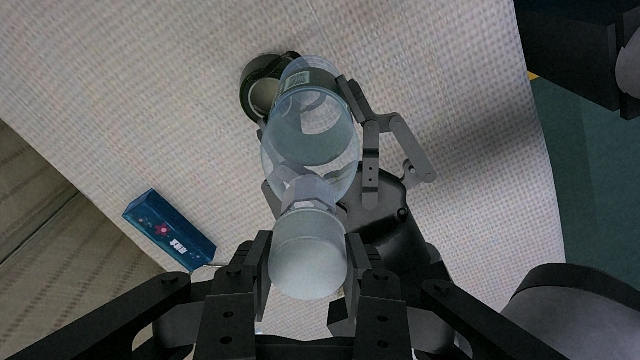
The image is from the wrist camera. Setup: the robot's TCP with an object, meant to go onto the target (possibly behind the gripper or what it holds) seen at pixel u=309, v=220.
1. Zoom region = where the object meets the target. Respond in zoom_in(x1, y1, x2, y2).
zoom_in(270, 160, 410, 300)
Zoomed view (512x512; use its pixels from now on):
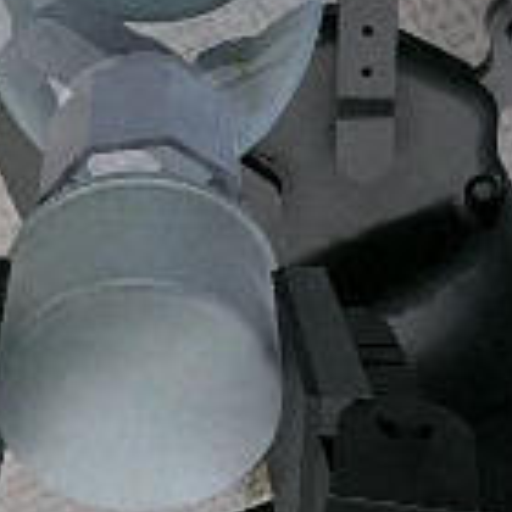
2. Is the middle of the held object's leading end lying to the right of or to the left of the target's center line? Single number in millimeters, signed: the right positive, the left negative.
-0.1
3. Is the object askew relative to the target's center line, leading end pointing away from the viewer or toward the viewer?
away
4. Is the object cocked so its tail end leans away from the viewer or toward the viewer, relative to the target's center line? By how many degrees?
toward, 6°
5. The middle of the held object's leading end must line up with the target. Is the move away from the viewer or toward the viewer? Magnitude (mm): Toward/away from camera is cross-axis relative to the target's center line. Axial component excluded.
toward, 4.5 mm
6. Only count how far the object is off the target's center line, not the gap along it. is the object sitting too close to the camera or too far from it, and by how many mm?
too far from the camera, 4.5 mm
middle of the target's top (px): (143, 223)
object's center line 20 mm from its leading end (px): (137, 396)
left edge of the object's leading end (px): (3, 285)
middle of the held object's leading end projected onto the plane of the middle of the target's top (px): (142, 250)
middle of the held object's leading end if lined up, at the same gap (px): (143, 260)
